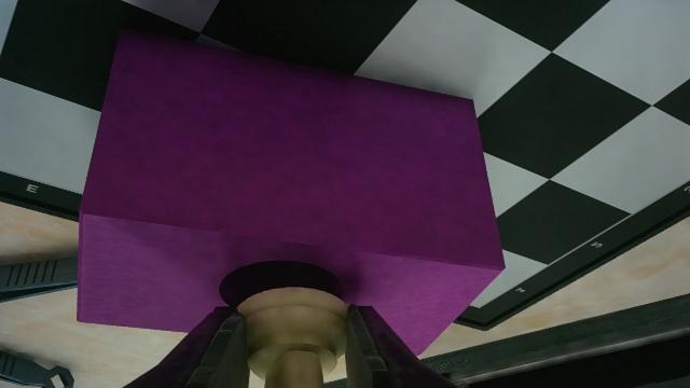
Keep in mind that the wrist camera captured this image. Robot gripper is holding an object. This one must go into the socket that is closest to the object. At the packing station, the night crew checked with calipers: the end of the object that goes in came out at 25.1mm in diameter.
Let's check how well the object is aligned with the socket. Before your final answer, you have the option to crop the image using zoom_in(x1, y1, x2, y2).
zoom_in(170, 138, 420, 388)
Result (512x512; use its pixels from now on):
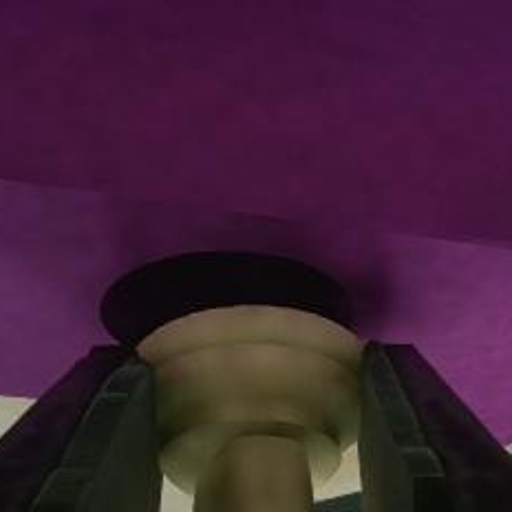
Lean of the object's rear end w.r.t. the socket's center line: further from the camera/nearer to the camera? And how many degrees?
2.8 deg nearer
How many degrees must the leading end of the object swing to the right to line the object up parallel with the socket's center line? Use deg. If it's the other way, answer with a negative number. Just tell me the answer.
+0.5
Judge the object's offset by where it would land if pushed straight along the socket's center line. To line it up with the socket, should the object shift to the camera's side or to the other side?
the camera's side
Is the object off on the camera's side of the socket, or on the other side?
the other side
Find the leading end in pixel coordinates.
x=250, y=366
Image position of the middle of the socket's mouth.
x=227, y=315
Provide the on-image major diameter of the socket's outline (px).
255
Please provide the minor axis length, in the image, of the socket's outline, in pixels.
120
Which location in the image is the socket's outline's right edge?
x=354, y=315
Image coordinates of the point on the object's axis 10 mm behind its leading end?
x=250, y=455
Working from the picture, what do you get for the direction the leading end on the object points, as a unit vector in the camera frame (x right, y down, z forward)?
[-0.05, -0.78, 0.62]
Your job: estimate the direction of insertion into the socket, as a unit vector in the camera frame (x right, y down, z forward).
[-0.03, -0.81, 0.59]
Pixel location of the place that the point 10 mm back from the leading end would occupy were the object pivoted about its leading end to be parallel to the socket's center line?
x=249, y=458
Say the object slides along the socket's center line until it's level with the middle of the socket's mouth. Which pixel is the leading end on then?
x=251, y=322
